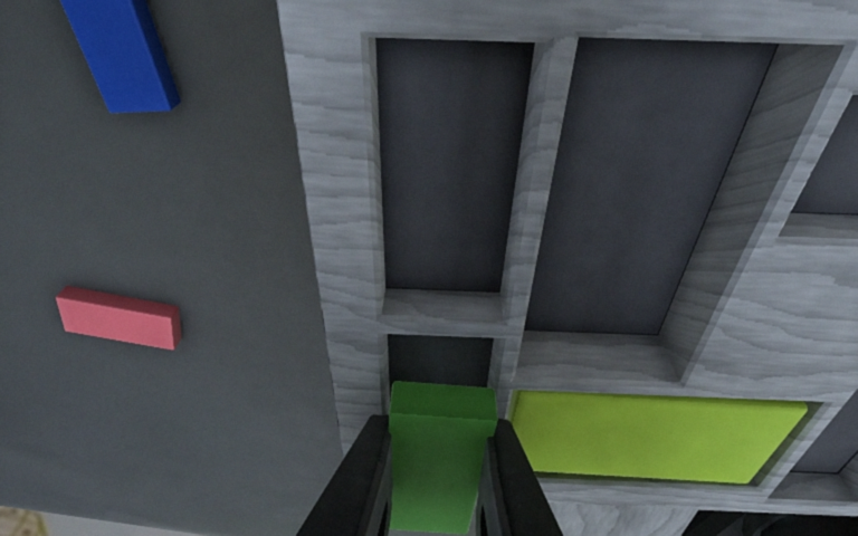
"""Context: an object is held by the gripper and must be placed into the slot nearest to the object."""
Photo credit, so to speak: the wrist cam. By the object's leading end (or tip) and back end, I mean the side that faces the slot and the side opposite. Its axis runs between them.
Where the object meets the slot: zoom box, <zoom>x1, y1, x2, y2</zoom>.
<zoom>290, 256, 570, 536</zoom>
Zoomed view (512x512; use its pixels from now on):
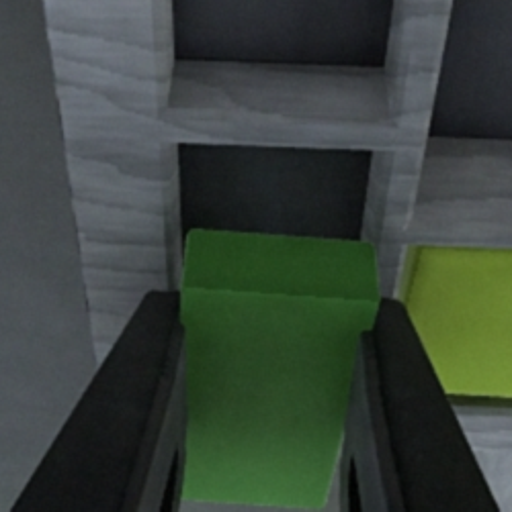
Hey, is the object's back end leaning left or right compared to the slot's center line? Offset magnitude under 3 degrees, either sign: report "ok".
ok
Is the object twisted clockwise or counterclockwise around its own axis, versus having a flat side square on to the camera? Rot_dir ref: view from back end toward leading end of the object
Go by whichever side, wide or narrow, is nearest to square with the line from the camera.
clockwise
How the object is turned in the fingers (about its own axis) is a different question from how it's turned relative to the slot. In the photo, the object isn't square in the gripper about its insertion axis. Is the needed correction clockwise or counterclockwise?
Counterclockwise
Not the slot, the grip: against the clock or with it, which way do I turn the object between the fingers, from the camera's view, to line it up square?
against
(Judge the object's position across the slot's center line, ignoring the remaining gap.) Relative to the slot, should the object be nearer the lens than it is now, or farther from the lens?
Nearer
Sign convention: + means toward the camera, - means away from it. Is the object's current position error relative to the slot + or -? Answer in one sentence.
The error is -.
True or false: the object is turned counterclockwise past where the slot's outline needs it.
False
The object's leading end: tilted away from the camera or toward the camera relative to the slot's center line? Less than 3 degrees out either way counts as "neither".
neither
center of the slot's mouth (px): (269,294)
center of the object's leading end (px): (264,352)
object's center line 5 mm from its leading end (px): (263,392)
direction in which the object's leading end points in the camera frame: [0.03, -0.61, 0.79]
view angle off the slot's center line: 53.8 degrees
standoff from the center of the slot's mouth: 3 mm
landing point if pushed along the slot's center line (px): (264,332)
